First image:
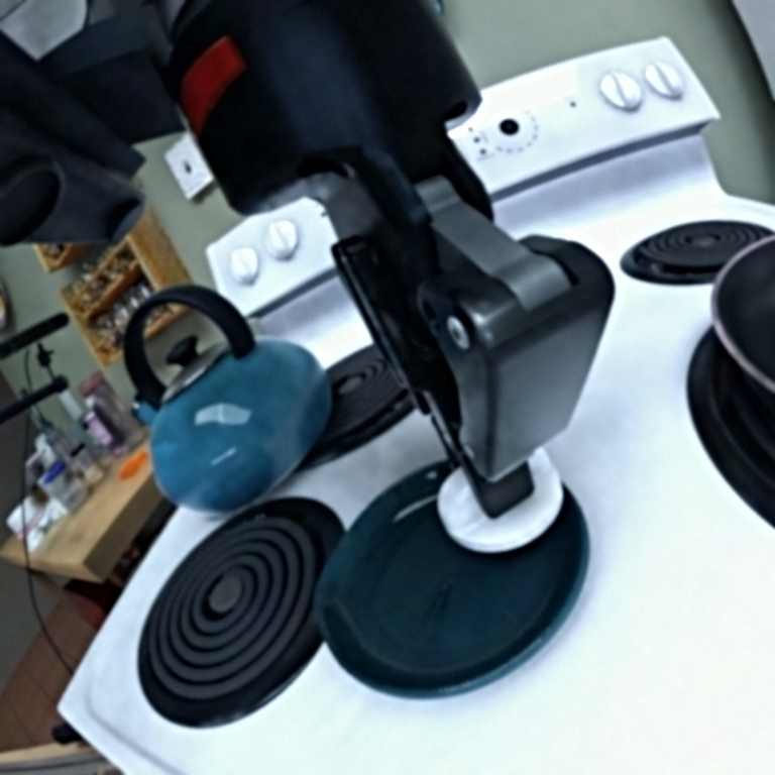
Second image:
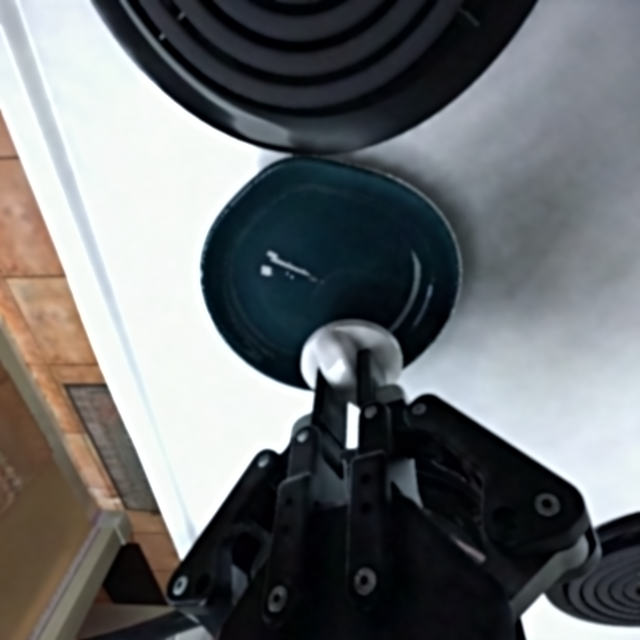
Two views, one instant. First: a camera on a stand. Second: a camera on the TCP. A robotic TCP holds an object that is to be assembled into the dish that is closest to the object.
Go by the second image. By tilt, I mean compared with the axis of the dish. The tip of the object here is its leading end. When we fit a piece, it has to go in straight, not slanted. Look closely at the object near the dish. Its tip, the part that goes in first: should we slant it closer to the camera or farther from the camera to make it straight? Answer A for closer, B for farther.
B
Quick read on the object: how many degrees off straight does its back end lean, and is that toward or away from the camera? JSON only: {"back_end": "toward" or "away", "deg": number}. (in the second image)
{"back_end": "away", "deg": 4.1}
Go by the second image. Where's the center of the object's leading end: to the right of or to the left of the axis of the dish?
right
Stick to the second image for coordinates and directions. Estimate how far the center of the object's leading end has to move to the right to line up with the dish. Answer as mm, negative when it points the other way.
-12.9
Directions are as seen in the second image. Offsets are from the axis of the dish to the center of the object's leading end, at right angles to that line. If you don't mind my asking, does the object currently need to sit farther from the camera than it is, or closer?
closer
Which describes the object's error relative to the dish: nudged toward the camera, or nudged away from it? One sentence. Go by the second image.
It's nudged away from the camera.
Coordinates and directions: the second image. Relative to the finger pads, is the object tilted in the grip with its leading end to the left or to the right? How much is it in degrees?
left, 0.7°
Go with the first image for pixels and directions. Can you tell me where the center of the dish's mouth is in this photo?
[436, 553]
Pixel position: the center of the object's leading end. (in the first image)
[501, 500]
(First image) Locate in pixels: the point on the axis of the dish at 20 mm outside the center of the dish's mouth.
[417, 526]
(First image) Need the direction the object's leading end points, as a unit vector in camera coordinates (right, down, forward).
[0.40, 0.82, 0.41]
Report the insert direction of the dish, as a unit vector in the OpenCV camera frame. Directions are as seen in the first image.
[0.46, 0.80, 0.39]
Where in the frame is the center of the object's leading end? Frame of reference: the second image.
[351, 360]
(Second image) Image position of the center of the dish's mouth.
[327, 294]
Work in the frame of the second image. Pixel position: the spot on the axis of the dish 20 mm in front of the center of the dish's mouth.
[325, 314]
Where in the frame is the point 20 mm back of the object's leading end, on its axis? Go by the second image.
[352, 387]
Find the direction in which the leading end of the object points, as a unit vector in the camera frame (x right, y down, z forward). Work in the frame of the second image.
[0.05, -0.56, 0.83]
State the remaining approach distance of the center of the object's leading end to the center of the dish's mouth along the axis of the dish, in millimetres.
10.5 mm
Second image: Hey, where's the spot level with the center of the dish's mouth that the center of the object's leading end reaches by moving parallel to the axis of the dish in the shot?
[351, 348]
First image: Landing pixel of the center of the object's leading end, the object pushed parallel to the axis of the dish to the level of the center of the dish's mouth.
[508, 516]
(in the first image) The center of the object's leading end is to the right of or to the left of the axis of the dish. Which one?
right
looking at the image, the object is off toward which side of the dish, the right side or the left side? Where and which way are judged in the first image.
the right side
